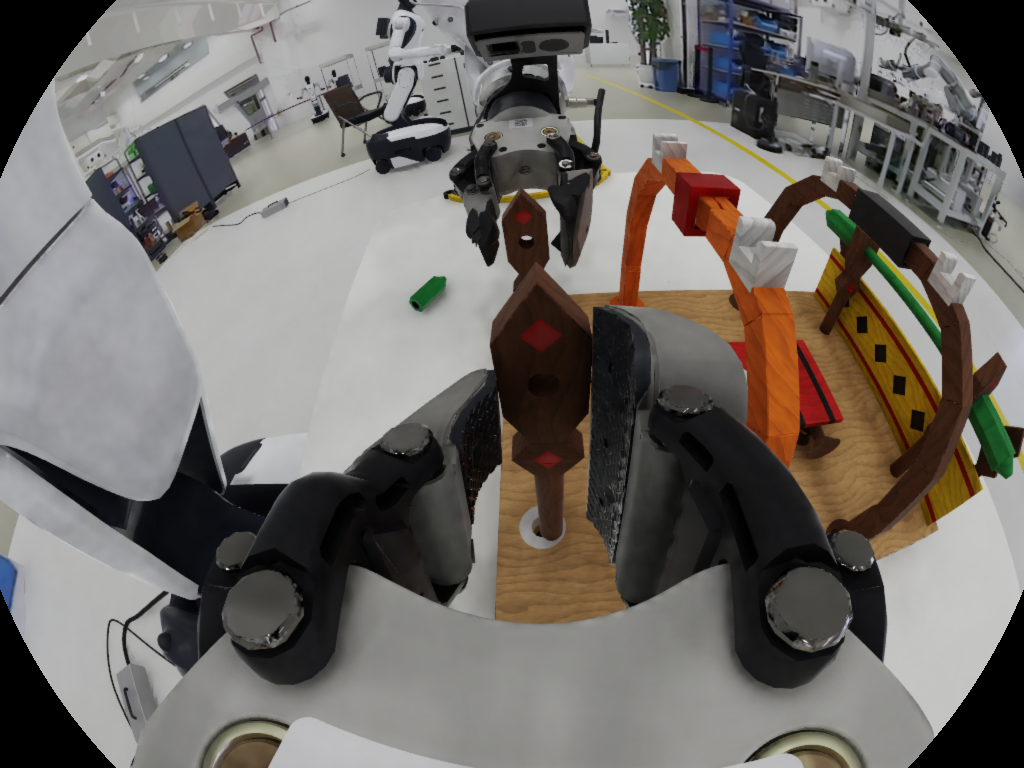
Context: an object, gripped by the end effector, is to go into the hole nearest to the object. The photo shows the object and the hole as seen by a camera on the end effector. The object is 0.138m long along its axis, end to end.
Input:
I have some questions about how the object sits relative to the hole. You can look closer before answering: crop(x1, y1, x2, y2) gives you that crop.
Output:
crop(500, 470, 600, 570)
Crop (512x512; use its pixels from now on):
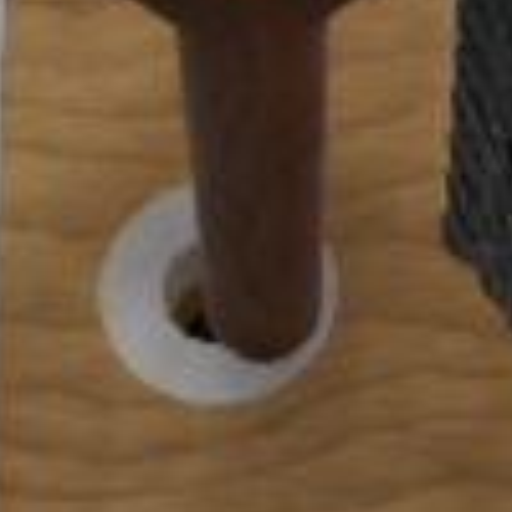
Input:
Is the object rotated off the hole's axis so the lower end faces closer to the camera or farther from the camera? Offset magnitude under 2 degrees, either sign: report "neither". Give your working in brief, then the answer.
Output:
Lower end at (264, 322)
50 mm back along its center line: (253, 67)
If it were straight, that would be at (240, 135)
The difference has a component of 66.0 px farther from the camera
At about 12.36 px/mm, that's 66.0 / 12.36 = 5.3 mm
Its rear end leans asin(5.3 / 50) = 6° that way, so its lower end points closer to the camera
Answer: closer
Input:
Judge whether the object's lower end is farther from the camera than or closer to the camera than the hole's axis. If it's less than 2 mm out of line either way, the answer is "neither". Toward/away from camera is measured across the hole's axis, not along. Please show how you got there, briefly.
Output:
Lower end at (264, 322), hole at (217, 290)
Gap along the axis ≈ 7.2 mm
Pushed straight in, it lands at (266, 342)
Its miss has a component of 59.4 px closer to the camera
Scale that way ≈ 9.37 px/mm
Offset = 59.4 / 9.37 = 6.3 mm
Answer: closer
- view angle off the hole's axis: 17 degrees
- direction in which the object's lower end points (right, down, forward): [0.10, 0.71, 0.70]
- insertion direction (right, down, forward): [0.13, 0.62, 0.77]
